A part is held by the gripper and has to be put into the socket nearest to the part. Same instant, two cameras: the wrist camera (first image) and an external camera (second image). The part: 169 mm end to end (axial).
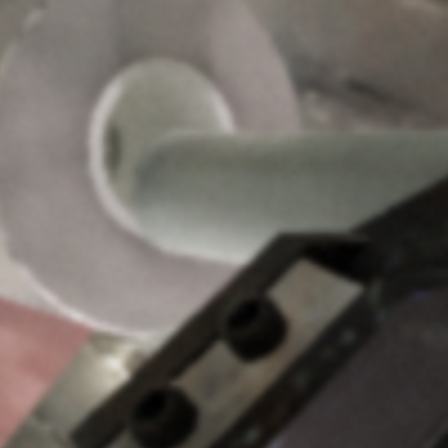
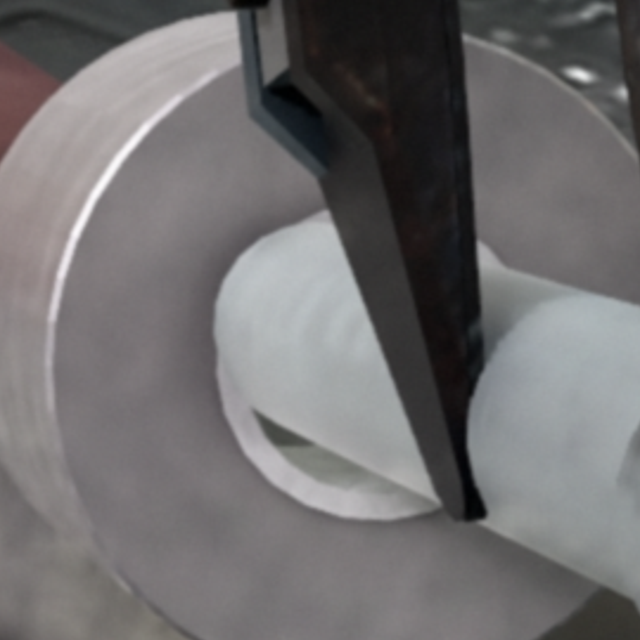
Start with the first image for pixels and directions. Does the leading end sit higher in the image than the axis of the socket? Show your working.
Leading end at (177, 192), socket at (166, 150)
Gap along the axis ≈ 2.2 mm
Pushed straight in, it lands at (170, 191)
Its miss has a component of 40.6 px down in the image
Scale that way ≈ 5.63 px/mm
Offset = 40.6 / 5.63 = 7.2 mm
So: no
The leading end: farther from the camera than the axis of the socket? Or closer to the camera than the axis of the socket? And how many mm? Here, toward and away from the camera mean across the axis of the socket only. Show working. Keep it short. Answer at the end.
The first image: leading end at (177, 192), socket at (166, 150)
The second image: leading end at (321, 326), socket at (379, 361)
Let g be the gap along the axis, d the offset away from the first image's camera, and s the offset downward in the first image
s ≈ 7.2 mm
In the first image it looks 2.1 mm out along the axis: 0.56 g + 0.83 d - 0.03 s = 2.1
In the second image it looks -0.9 mm across the axis (down is positive): 0.95 d - 0.3 s = -0.9
Solving: g = 2.2 mm, d = 1.3 mm
So: 1.3 mm farther
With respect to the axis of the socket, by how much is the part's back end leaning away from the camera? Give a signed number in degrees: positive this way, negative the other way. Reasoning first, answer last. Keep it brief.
Leading end at (177, 192)
30 mm back along its center line: (289, 200)
If it were straight, that would be at (290, 202)
The difference has a component of 1.8 px closer to the camera
At about 4.92 px/mm, that's 1.8 / 4.92 = 0.4 mm
Its back end leans asin(0.4 / 30) = 1° that way, so its leading end points farther from the camera
So: -1
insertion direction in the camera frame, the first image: [-0.68, -0.04, 0.73]
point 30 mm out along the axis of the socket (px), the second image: (460, 395)
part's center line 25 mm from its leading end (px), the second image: (390, 352)
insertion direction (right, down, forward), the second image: [-0.23, -0.11, 0.97]
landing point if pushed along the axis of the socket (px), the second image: (316, 324)
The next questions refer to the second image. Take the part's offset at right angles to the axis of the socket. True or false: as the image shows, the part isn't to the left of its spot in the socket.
False
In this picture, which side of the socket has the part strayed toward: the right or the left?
It has strayed toward the left.
